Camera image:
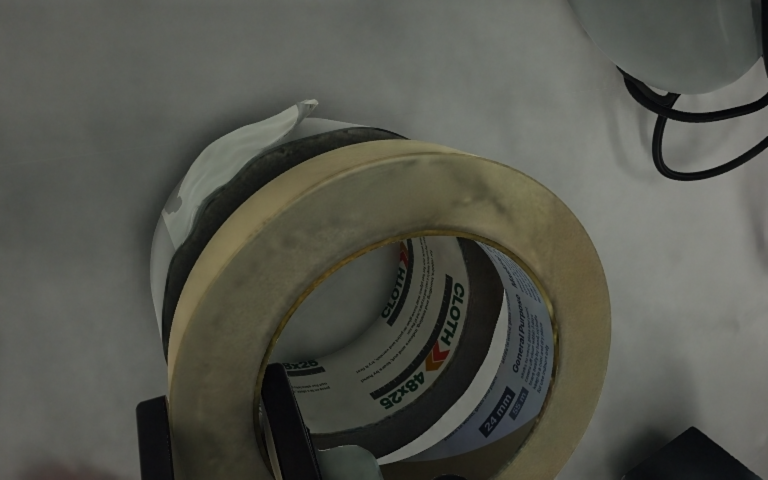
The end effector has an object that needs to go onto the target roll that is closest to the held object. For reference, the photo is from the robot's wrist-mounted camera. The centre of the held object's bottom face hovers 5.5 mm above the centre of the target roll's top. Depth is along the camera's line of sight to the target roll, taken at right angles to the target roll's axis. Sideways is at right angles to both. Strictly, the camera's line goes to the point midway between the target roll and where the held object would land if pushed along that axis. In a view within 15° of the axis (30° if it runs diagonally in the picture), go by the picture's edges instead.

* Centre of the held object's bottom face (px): [386, 345]
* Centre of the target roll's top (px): [353, 312]
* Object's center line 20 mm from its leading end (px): [413, 379]
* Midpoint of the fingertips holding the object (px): [220, 407]
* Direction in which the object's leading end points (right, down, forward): [-0.35, -0.27, 0.90]
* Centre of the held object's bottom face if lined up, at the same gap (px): [360, 318]
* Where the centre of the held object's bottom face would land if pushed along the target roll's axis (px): [378, 338]
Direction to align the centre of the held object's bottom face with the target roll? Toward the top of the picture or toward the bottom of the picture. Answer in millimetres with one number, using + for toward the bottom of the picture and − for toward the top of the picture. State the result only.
-0.5
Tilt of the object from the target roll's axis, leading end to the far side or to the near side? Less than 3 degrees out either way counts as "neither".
neither
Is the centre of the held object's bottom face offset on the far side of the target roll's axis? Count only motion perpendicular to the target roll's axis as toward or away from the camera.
Yes
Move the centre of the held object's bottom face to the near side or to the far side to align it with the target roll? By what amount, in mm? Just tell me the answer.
Near side, 12.0 mm
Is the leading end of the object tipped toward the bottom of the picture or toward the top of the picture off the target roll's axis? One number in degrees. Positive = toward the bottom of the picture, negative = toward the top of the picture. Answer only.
-4
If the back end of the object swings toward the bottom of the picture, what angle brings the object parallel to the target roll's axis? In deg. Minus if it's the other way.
-4
